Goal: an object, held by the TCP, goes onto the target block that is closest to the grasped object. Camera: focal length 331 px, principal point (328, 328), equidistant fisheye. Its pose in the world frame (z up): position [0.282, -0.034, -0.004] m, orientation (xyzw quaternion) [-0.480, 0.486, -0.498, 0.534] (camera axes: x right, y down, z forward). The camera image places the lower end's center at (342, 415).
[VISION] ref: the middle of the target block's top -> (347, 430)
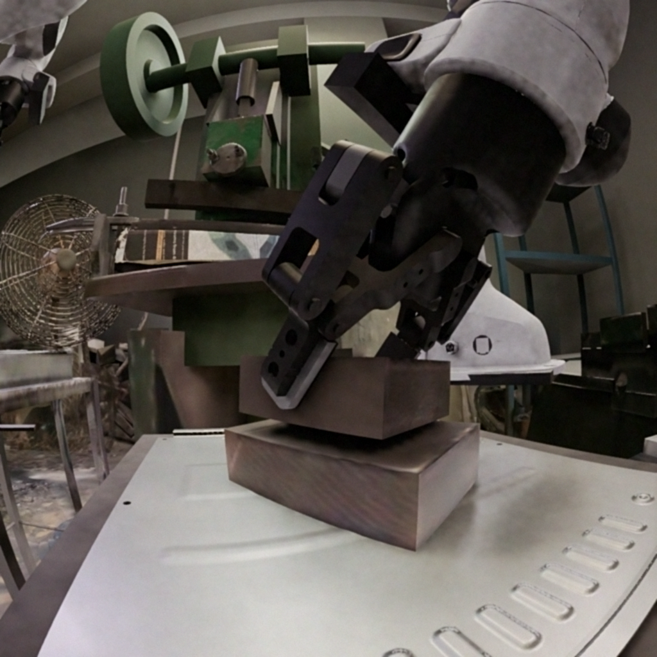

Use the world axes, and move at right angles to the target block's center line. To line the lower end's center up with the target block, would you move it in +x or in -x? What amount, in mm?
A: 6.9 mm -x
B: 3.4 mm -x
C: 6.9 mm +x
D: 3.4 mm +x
A

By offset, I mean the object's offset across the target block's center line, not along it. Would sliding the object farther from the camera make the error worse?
Yes

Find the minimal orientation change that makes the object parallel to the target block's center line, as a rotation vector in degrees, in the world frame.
[-4, -3, 0]

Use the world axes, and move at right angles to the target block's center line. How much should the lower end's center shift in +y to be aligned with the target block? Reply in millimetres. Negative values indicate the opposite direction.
-2.2

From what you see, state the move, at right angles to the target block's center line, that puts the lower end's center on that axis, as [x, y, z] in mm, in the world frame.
[-6.9, -2.2, 0.0]

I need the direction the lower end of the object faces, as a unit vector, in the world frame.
[-0.05, 0.07, -1.00]

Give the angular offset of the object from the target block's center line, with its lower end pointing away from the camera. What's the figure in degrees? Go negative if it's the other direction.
-3

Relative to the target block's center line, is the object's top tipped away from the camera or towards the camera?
away

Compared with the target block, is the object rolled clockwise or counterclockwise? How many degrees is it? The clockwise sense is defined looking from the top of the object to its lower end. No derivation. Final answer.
1° counterclockwise

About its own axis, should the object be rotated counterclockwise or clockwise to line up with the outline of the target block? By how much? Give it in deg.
1° clockwise

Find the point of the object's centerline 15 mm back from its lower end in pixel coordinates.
(343, 387)

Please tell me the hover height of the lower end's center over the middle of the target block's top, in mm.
6.4

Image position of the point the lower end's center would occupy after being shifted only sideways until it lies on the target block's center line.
(346, 418)

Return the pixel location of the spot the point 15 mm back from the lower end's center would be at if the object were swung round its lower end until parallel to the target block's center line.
(341, 387)
